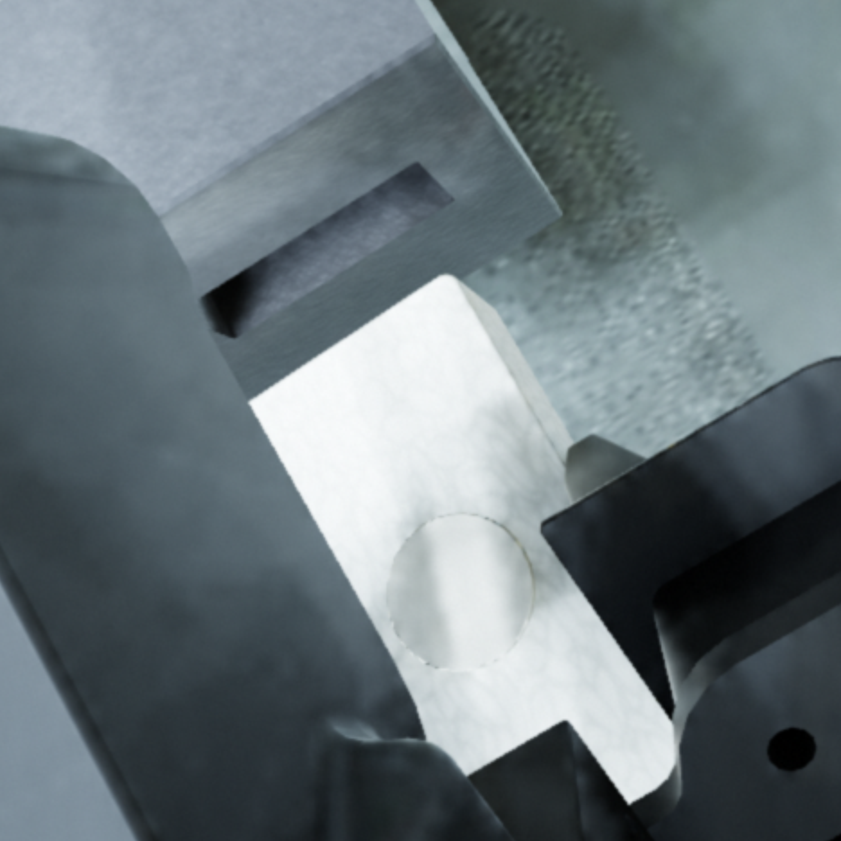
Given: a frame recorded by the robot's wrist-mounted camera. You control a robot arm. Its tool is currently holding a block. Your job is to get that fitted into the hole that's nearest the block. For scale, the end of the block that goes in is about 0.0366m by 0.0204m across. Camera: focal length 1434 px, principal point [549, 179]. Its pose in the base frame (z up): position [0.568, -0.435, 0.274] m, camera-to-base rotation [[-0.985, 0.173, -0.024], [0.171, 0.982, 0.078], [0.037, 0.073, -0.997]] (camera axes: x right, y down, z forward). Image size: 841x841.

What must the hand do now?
Swing the block's tail end 4° further from the camera, pivoting on its leading end. Move the block 2.4 mm to the right and 1.5 mm nearer to the camera. Then guide it straight in.

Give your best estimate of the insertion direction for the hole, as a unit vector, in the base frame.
[0.35, -0.86, -0.38]

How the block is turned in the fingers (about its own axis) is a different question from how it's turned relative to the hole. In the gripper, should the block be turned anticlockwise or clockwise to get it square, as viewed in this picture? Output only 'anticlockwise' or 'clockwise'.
anticlockwise

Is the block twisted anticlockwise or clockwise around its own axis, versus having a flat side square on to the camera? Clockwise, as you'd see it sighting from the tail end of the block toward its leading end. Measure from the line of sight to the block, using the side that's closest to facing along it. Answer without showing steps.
Anticlockwise

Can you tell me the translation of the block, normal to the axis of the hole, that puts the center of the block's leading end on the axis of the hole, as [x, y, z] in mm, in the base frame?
[-2.3, -1.4, 1.0]

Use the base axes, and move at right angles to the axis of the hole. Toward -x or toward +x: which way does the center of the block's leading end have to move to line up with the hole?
-x

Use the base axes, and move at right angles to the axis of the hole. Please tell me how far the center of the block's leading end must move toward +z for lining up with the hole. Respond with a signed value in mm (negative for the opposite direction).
1.0

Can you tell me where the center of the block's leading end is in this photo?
[358, 359]

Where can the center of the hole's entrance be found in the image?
[321, 254]

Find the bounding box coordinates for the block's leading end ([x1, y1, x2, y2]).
[211, 267, 491, 442]

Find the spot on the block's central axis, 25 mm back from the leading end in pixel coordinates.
[445, 522]

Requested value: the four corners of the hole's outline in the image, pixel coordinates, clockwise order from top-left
[172, 315], [417, 160], [455, 200], [234, 339]

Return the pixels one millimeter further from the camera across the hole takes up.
2.5

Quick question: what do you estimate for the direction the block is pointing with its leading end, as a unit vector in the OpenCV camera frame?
[-0.50, -0.78, 0.37]

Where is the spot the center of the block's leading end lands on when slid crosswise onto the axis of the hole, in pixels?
[372, 347]

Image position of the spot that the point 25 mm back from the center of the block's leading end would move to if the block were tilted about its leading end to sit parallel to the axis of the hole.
[448, 523]

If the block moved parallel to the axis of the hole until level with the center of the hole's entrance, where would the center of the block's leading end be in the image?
[307, 266]
